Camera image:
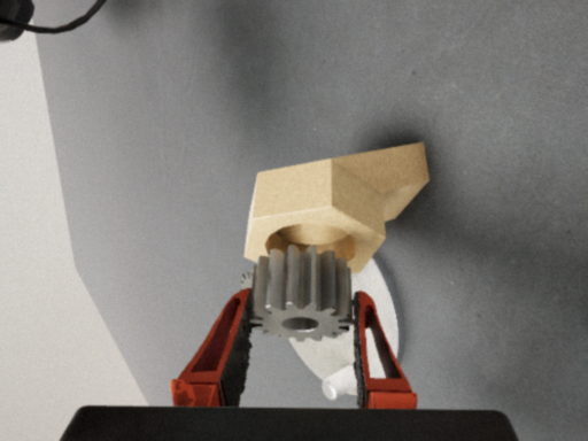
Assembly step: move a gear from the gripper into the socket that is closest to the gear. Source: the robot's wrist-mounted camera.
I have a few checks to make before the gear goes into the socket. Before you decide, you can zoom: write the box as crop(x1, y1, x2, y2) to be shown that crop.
crop(200, 170, 390, 360)
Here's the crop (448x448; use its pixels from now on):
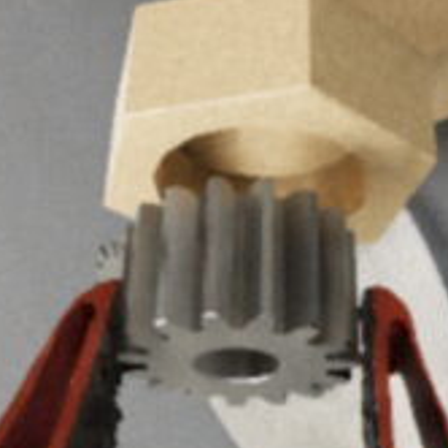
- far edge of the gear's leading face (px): [239, 285]
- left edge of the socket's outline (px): [153, 183]
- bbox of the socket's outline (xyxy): [153, 126, 372, 237]
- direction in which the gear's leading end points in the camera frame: [0.04, -0.82, 0.57]
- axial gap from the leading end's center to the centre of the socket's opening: 13 mm
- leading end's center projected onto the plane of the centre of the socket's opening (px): [242, 174]

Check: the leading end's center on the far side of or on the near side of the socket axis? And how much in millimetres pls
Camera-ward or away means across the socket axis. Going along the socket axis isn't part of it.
4 mm to the near side

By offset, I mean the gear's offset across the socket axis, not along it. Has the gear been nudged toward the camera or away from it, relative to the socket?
Toward it
